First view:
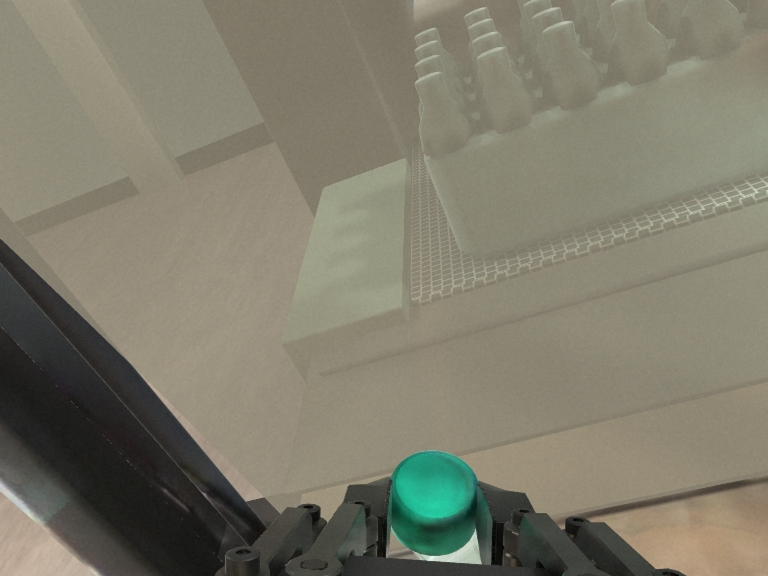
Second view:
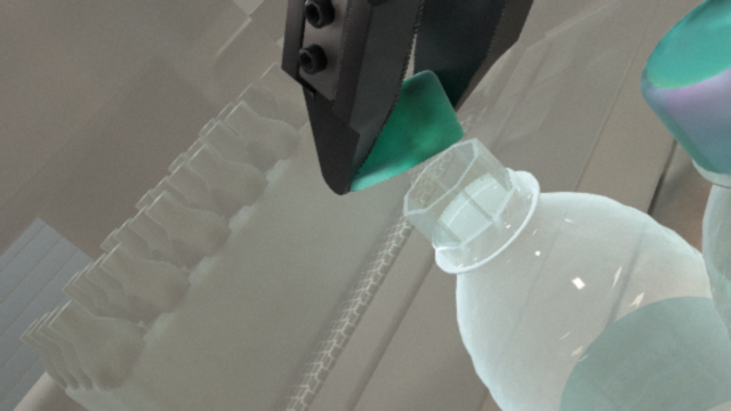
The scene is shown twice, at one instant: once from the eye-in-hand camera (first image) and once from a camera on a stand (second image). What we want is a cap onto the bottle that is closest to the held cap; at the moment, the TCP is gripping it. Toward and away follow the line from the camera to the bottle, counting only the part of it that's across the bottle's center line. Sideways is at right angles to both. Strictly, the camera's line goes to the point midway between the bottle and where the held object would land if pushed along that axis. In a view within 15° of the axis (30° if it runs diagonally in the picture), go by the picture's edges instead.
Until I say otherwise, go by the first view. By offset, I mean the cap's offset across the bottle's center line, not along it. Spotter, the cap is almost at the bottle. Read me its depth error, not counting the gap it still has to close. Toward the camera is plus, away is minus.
-3.6 mm

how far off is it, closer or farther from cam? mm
farther, 3.6 mm

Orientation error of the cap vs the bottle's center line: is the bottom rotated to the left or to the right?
Left

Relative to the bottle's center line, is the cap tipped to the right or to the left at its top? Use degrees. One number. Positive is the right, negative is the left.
19

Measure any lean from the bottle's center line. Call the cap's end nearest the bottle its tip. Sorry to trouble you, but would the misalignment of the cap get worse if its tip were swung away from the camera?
Yes

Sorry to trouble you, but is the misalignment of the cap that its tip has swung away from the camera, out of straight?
Yes
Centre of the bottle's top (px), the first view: [445, 535]
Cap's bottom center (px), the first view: [432, 515]
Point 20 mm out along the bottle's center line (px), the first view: [425, 500]
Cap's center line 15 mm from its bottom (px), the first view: [434, 488]
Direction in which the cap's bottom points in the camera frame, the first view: [0.00, 0.80, 0.60]
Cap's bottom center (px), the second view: [406, 163]
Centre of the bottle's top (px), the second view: [439, 176]
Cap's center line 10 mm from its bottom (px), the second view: [388, 125]
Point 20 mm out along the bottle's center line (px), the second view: [382, 119]
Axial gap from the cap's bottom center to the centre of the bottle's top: 7.8 mm
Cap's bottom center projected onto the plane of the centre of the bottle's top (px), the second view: [428, 185]
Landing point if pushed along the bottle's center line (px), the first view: [439, 528]

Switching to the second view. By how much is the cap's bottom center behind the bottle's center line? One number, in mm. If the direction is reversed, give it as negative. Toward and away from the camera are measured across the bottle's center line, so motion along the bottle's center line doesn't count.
1.3

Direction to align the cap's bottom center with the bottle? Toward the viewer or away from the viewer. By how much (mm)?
Toward, 1.3 mm

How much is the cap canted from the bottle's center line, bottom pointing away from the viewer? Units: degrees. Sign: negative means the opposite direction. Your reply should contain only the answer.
-12
